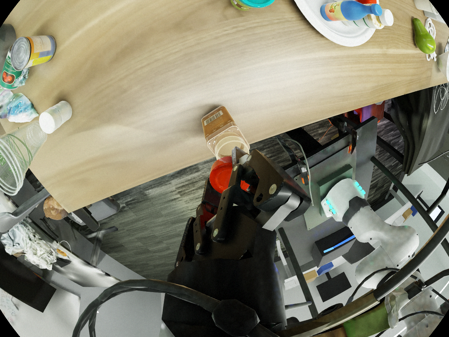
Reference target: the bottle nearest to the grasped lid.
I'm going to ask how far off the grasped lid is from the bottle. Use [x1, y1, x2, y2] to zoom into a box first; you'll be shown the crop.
[180, 130, 280, 230]
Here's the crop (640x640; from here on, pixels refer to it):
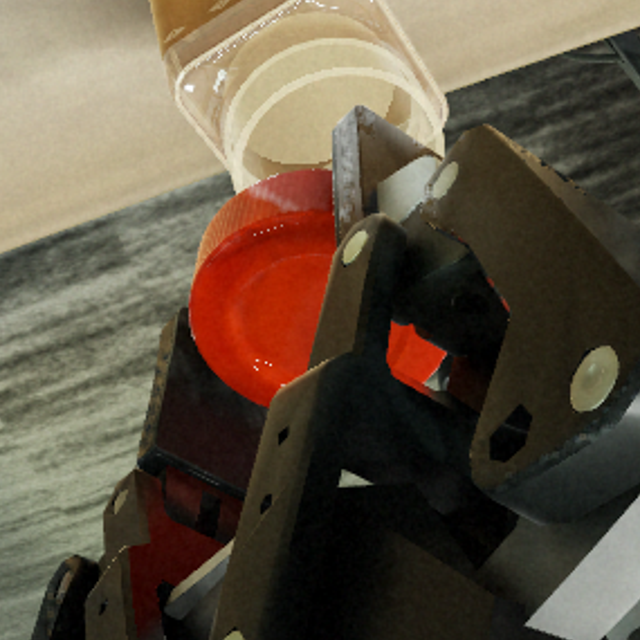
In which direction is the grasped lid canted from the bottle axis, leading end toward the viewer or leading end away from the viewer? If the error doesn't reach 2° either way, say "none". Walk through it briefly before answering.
Leading end at [324, 274]
10 mm back along its center line: [322, 309]
If it were straight, that would be at [336, 310]
The difference has a component of 4.3 px toward the viewer
At about 4.52 px/mm, that's 4.3 / 4.52 = 1.0 mm
Its rear end leans asin(1.0 / 10) = 6° that way, so its leading end points away from the viewer
Final answer: Away
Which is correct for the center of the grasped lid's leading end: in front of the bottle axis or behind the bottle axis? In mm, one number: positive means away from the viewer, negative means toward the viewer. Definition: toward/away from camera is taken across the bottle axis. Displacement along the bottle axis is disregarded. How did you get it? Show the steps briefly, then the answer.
Leading end at [324, 274], bottle at [340, 162]
Gap along the axis ≈ 7.6 mm
Pushed straight on, it lands at [315, 248]
Its miss has a component of 72.1 px away from the viewer
Scale that way ≈ 4.62 px/mm
Offset = 72.1 / 4.62 = 15.6 mm
Final answer: 15.6
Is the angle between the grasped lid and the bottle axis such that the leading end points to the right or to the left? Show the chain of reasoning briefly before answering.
Leading end at [324, 274]
10 mm back along its center line: [322, 309]
If it were straight, that would be at [336, 310]
The difference has a component of 12.8 px to the left
At about 5.99 px/mm, that's 12.8 / 5.99 = 2.1 mm
Its rear end leans asin(2.1 / 10) = 12° that way, so its leading end points to the right
Final answer: Right
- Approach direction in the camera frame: [-0.18, -0.58, 0.79]
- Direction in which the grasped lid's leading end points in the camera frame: [0.06, -0.57, 0.82]
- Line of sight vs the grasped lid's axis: 36°
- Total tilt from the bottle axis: 14°
